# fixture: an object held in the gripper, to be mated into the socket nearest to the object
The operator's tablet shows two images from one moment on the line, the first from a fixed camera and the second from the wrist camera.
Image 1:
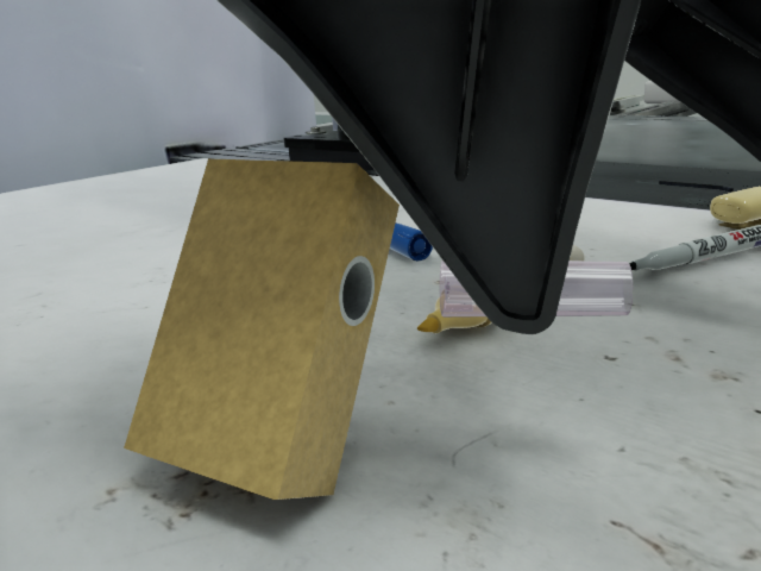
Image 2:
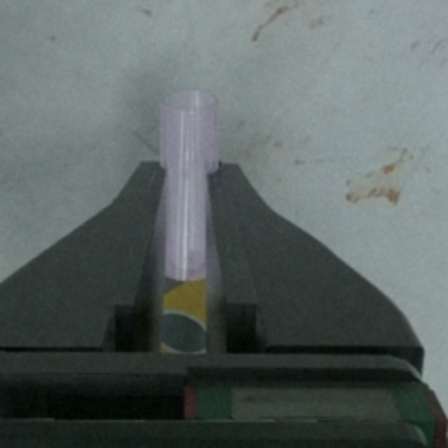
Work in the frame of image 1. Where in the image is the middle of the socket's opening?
(357, 291)
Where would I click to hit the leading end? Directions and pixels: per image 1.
(442, 288)
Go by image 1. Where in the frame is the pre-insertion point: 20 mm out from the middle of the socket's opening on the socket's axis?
(435, 301)
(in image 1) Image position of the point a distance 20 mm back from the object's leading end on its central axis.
(532, 288)
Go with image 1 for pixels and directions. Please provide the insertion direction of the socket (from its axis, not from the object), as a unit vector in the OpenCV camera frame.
[-0.88, -0.12, 0.45]
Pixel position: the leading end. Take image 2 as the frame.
(188, 264)
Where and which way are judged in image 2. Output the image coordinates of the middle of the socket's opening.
(180, 332)
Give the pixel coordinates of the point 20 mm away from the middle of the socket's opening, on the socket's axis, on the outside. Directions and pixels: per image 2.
(207, 264)
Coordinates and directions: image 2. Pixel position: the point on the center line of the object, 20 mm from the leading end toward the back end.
(189, 186)
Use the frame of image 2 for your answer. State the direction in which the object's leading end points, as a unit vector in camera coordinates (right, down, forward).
[-0.03, 0.90, 0.44]
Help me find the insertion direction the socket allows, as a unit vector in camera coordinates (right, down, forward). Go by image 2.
[-0.33, 0.86, 0.40]
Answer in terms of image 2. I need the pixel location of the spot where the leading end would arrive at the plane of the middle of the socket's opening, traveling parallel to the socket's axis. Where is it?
(162, 332)
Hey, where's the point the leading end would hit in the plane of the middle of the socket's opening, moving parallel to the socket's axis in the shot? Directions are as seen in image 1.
(366, 278)
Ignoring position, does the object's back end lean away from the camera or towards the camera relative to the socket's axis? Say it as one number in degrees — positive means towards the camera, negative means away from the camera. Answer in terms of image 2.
5
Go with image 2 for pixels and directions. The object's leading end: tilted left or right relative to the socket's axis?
Right
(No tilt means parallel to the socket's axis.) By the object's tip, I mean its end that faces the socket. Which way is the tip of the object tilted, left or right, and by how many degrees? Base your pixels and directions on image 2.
Right, 17 degrees
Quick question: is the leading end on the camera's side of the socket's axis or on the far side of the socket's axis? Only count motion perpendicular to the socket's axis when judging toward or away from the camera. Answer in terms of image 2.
Camera's side
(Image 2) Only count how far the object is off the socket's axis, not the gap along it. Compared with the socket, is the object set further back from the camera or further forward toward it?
Further forward
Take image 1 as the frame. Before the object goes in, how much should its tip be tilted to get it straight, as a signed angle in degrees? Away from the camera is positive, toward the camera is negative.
+16°
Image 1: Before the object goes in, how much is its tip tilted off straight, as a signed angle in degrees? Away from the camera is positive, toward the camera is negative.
-16°
